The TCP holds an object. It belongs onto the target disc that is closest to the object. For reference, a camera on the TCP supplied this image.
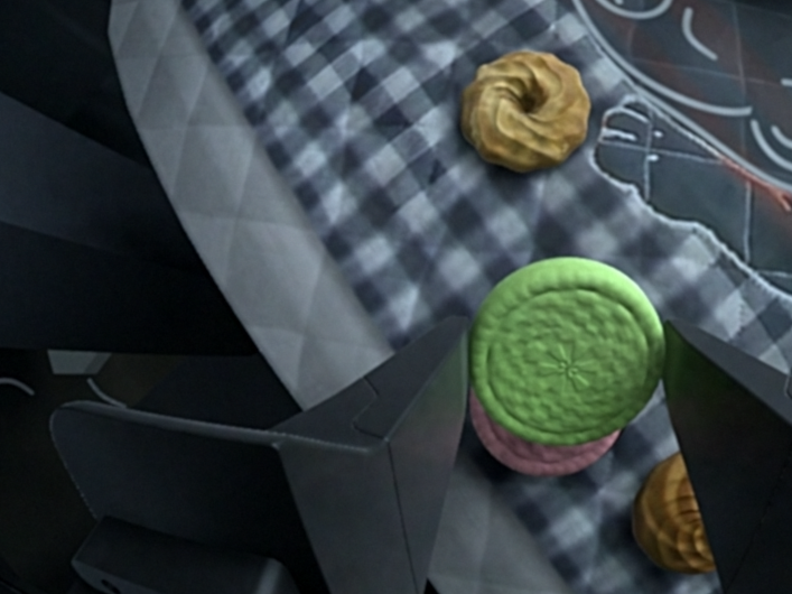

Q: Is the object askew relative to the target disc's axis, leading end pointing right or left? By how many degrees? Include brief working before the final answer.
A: Leading end at (564, 347)
10 mm back along its center line: (568, 368)
If it were straight, that would be at (565, 346)
The difference has a component of 2.6 px right
At about 4.97 px/mm, that's 2.6 / 4.97 = 0.5 mm
Its tail end leans asin(0.5 / 10) = 3° that way, so its leading end points left
Final answer: left, 3°
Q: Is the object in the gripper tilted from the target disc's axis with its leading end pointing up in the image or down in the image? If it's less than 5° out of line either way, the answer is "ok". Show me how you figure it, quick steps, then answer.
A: Leading end at (564, 347)
10 mm back along its center line: (568, 368)
If it were straight, that would be at (565, 346)
The difference has a component of 21.7 px down in the image
At about 4.96 px/mm, that's 21.7 / 4.96 = 4.4 mm
Its tail end leans asin(4.4 / 10) = 26° that way, so its leading end points up in the image
Final answer: up
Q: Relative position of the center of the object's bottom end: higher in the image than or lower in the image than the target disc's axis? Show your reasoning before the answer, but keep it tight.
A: Leading end at (564, 347), target disc at (548, 401)
Gap along the axis ≈ 13.4 mm
Pushed straight on, it lands at (562, 347)
Its miss has a component of 54.3 px up in the image
Scale that way ≈ 4.07 px/mm
Offset = 54.3 / 4.07 = 13.3 mm
Final answer: higher
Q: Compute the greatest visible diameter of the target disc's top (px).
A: 156 px
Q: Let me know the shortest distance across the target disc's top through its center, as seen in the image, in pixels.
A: 152 px
